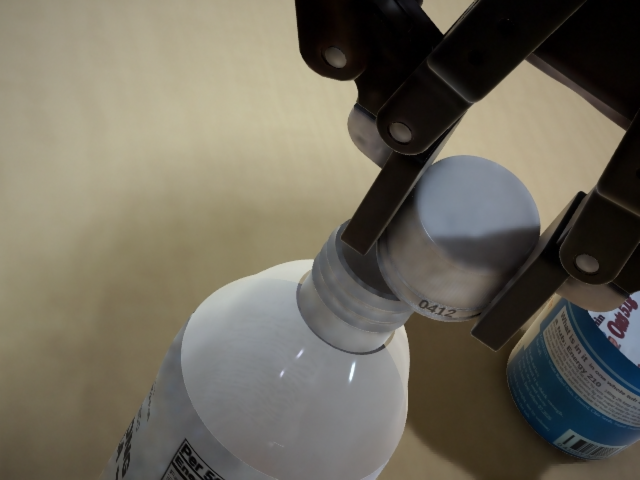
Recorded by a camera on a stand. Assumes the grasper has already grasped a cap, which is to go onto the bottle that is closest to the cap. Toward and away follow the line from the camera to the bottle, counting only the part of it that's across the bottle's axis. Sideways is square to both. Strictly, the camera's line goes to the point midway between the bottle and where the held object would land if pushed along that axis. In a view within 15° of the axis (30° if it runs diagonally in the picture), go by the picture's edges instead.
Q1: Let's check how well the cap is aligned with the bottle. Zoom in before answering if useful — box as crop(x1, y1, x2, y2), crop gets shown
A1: crop(260, 100, 590, 430)
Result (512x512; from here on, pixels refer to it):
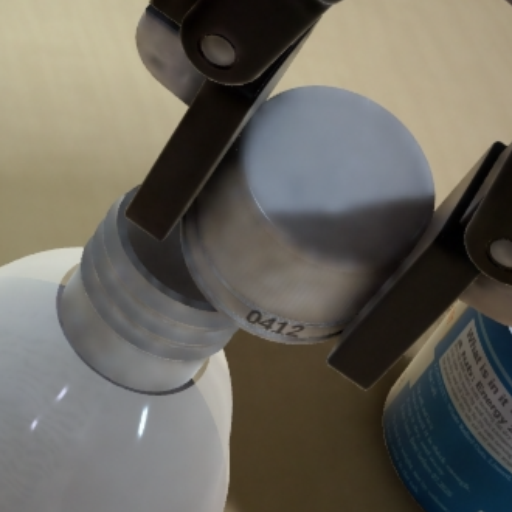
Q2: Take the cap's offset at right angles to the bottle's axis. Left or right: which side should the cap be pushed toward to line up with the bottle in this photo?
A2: left
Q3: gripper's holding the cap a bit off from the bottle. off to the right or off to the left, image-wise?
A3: to the right
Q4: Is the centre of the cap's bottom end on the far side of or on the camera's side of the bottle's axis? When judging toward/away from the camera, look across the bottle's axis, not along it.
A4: far side
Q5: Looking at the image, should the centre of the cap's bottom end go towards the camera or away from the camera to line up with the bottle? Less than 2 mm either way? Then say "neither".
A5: towards
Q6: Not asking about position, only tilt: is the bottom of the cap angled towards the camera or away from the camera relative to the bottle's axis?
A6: away
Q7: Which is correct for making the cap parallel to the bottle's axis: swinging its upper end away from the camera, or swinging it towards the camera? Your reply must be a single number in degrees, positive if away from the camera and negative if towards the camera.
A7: 16
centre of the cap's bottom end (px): (281, 246)
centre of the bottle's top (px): (192, 244)
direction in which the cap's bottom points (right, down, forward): [-0.25, 0.46, 0.85]
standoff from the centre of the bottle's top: 4.9 mm
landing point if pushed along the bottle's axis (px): (266, 265)
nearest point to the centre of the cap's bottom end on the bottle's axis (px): (206, 224)
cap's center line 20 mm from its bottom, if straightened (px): (348, 162)
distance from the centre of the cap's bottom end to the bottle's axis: 12.6 mm
